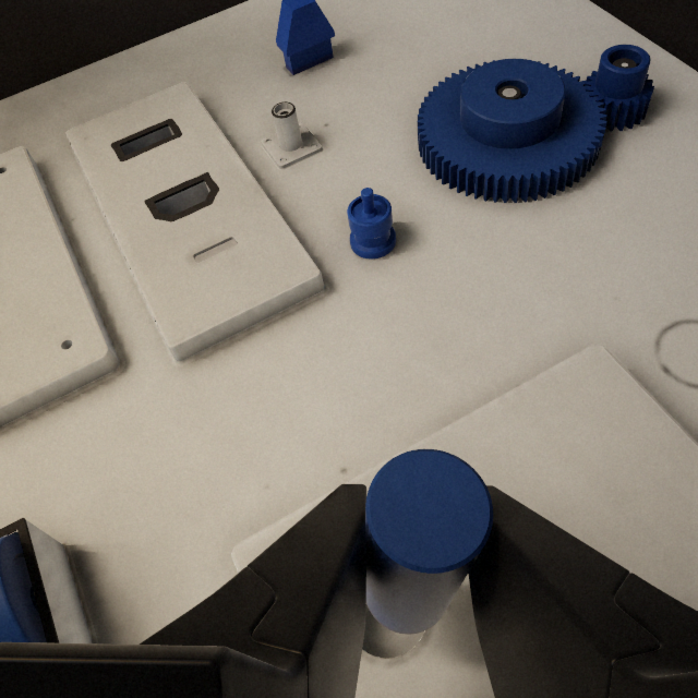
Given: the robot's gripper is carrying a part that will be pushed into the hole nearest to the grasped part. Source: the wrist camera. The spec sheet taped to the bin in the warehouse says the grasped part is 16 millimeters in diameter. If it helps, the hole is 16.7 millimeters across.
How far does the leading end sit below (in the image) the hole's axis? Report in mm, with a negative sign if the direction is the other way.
-0.2

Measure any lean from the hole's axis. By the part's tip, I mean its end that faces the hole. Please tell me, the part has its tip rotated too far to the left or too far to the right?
Too far to the left.

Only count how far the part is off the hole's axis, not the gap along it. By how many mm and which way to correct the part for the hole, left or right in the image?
5.0 mm left

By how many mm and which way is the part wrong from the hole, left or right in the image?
5.0 mm right

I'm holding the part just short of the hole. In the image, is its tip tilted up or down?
Up

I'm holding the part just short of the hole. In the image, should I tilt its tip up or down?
Down

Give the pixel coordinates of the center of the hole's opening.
[386, 614]

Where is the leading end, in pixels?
[406, 588]

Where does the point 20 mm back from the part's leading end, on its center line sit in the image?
[413, 562]

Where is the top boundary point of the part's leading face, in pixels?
[404, 545]

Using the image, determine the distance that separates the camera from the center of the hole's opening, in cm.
15.6 cm

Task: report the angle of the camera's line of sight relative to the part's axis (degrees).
12

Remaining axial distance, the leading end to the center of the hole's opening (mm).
Unclear from nearly end-on: probably 6 to 22 mm. A look from the side would settle it.

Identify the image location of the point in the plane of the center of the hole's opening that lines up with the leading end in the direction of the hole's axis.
[410, 612]
